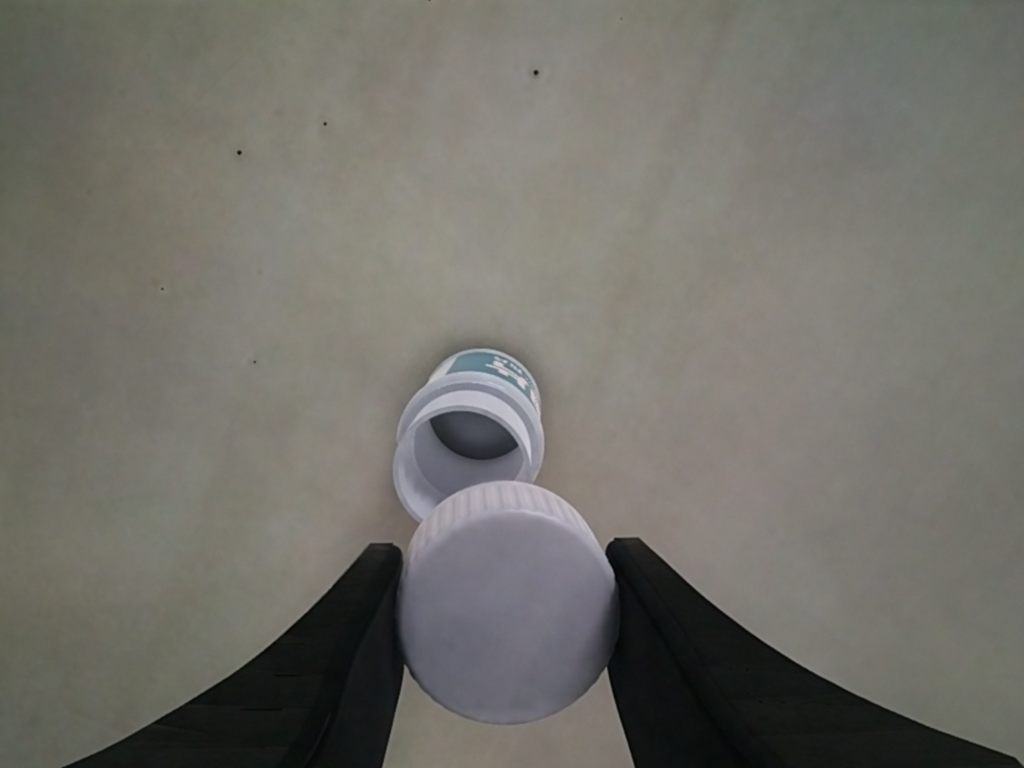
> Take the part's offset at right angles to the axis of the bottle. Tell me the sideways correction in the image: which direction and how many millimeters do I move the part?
Left, 12 mm
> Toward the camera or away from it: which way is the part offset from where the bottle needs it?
Away
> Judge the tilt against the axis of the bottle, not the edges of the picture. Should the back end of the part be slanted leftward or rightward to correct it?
It should be slanted leftward.
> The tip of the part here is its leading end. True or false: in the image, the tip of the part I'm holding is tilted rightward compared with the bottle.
False
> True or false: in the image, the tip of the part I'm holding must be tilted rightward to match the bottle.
True
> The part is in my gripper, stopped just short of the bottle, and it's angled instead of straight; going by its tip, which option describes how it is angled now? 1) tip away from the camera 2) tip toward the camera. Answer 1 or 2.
1
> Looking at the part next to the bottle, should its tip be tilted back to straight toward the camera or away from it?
Its tip should be tilted back toward the camera.
